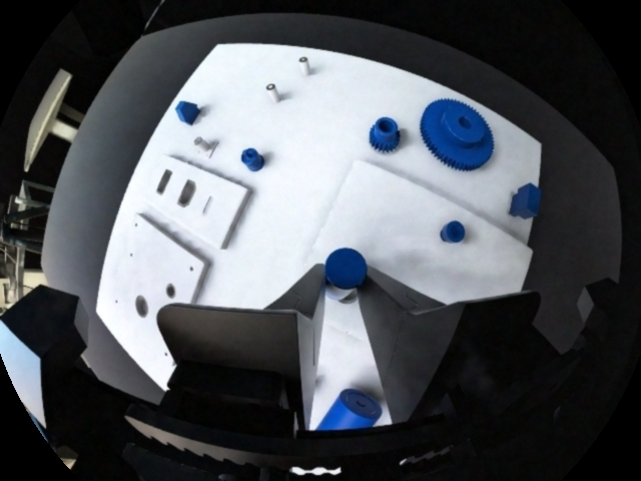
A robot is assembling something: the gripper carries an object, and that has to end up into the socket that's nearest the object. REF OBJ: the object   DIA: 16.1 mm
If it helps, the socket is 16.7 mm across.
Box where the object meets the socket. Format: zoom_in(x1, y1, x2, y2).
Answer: zoom_in(270, 240, 380, 350)
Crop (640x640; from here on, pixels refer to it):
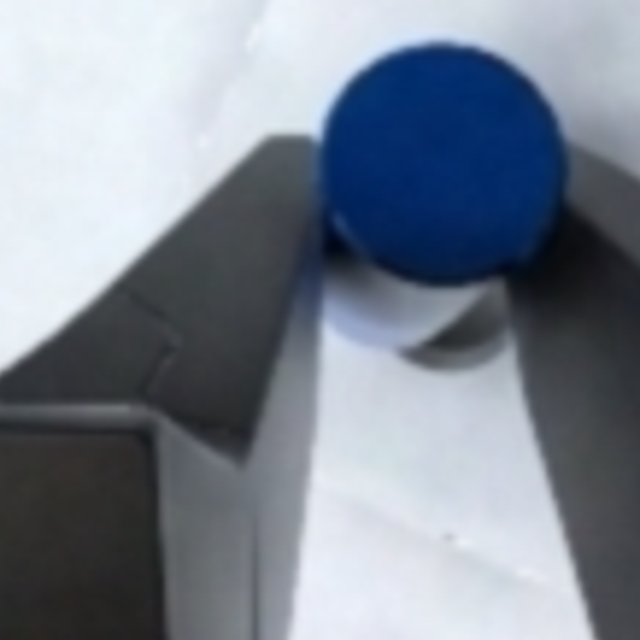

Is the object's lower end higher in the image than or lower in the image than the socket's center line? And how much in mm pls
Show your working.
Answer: Leading end at (387, 269), socket at (449, 293)
Gap along the axis ≈ 10.1 mm
Pushed straight in, it lands at (395, 259)
Its miss has a component of 33.4 px toward the top of the picture
Scale that way ≈ 9.4 px/mm
Offset = 33.4 / 9.4 = 3.6 mm
=> 3.6 mm higher

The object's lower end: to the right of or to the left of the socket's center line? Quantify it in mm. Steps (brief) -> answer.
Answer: Leading end at (387, 269), socket at (449, 293)
Gap along the axis ≈ 10.1 mm
Pushed straight in, it lands at (395, 259)
Its miss has a component of 54.2 px left
Scale that way ≈ 9.48 px/mm
Offset = 54.2 / 9.48 = 5.7 mm
=> 5.7 mm left

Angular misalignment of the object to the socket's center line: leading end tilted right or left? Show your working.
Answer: Leading end at (387, 269)
30 mm back along its center line: (415, 215)
If it were straight, that would be at (353, 307)
The difference has a component of 60.2 px right
At about 13.01 px/mm, that's 60.2 / 13.01 = 4.6 mm
Its rear end leans asin(4.6 / 30) = 9° that way, so its leading end points left
=> left

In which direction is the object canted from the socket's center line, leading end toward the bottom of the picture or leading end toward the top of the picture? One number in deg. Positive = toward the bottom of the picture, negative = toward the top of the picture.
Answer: +14
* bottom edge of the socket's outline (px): (448, 372)
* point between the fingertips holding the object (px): (391, 196)
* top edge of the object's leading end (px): (385, 189)
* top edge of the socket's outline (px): (449, 213)
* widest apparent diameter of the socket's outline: 160 px
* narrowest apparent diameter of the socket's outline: 157 px
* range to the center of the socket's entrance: 14.6 cm
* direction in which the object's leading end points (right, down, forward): [-0.01, 0.33, 0.94]
